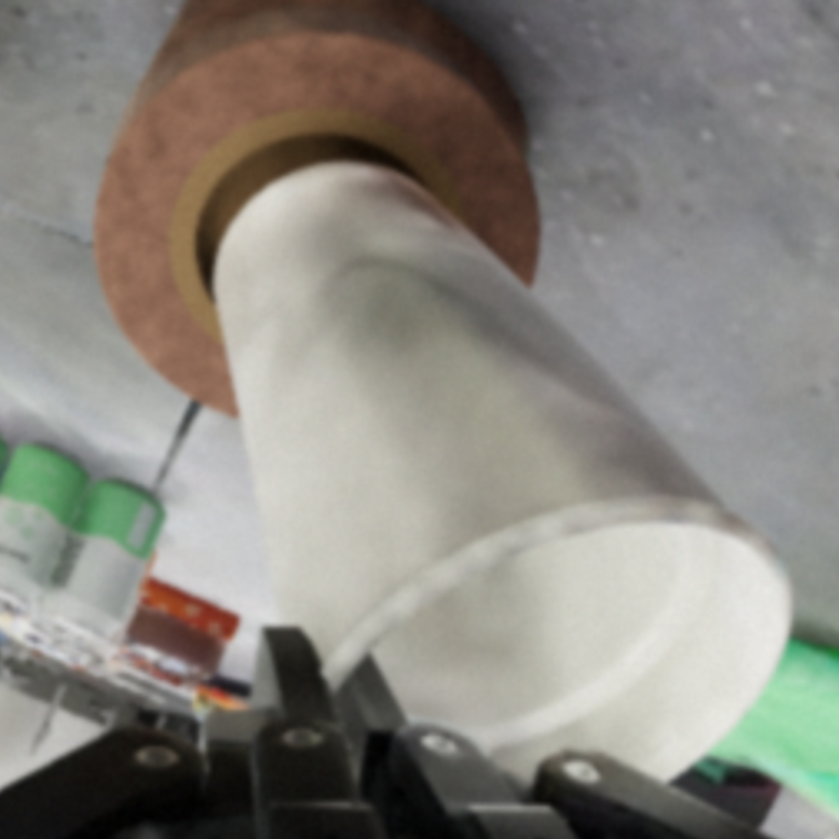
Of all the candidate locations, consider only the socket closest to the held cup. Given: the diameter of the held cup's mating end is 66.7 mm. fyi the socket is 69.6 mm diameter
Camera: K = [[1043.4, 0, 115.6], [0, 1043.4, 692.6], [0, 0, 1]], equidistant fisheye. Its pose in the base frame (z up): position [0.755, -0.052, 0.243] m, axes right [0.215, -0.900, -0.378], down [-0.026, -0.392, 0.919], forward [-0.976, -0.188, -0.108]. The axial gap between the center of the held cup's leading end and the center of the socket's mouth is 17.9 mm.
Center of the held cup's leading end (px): [334, 270]
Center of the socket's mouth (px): [320, 249]
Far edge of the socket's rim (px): [343, 353]
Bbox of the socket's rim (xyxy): [195, 133, 443, 354]
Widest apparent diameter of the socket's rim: 248 px
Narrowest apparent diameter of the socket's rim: 221 px
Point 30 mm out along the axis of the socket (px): [330, 297]
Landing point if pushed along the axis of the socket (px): [328, 242]

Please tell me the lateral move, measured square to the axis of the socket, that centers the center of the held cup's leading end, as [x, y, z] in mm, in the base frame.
[-2.2, 0.8, 1.8]

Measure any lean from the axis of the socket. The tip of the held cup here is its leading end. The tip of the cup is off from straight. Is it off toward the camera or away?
toward

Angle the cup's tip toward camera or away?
away

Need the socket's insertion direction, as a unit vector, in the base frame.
[-0.60, 0.11, -0.79]

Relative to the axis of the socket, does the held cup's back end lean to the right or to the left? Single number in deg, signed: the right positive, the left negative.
+9

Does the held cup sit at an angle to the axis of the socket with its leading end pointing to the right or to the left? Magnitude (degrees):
9° left

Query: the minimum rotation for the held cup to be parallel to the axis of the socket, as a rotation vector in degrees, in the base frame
[-8, -2, 6]

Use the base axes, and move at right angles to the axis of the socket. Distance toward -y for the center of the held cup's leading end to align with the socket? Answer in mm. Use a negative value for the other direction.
-1

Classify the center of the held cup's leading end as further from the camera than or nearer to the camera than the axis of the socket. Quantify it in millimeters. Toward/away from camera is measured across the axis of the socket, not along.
2 mm nearer
